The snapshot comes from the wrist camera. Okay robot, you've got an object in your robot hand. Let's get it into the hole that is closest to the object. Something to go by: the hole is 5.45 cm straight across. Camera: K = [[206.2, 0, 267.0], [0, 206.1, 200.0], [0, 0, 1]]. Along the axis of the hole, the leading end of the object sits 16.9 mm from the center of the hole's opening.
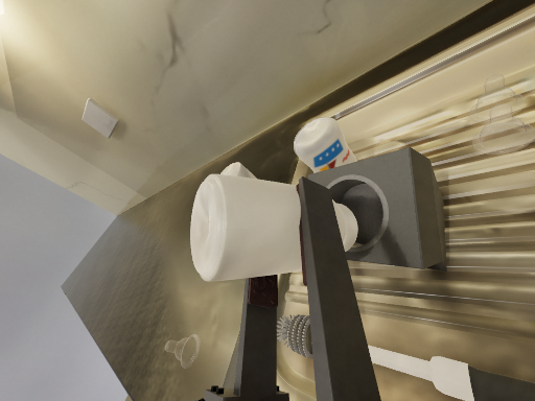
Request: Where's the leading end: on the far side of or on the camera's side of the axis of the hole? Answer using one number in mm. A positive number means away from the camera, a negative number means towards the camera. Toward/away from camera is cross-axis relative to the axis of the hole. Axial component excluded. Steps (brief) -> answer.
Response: Leading end at (336, 228), hole at (347, 212)
Gap along the axis ≈ 16.9 mm
Pushed straight in, it lands at (348, 227)
Its miss has a component of 0.9 px towards the camera
Scale that way ≈ 1.15 px/mm
Offset = 0.9 / 1.15 = 0.8 mm
Answer: -0.8
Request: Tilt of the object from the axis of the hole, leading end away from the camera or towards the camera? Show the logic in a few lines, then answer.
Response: Leading end at (336, 228)
50 mm back along its center line: (283, 227)
If it were straight, that would be at (288, 229)
The difference has a component of 5.1 px away from the camera
At about 1.13 px/mm, that's 5.1 / 1.13 = 4.5 mm
Its back end leans asin(4.5 / 50) = 5° that way, so its leading end points towards the camera
Answer: Towards
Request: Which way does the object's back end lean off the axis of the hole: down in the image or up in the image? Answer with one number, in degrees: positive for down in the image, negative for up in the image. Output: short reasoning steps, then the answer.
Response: Leading end at (336, 228)
50 mm back along its center line: (283, 227)
If it were straight, that would be at (288, 229)
The difference has a component of 1.6 px up in the image
At about 1.65 px/mm, that's 1.6 / 1.65 = 1.0 mm
Its back end leans asin(1.0 / 50) = 1° that way, so its leading end points down in the image
Answer: -1
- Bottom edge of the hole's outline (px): (348, 247)
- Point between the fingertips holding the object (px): (285, 209)
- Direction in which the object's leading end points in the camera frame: [0.84, 0.08, 0.54]
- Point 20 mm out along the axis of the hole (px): (333, 212)
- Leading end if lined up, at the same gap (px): (335, 212)
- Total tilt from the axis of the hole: 5°
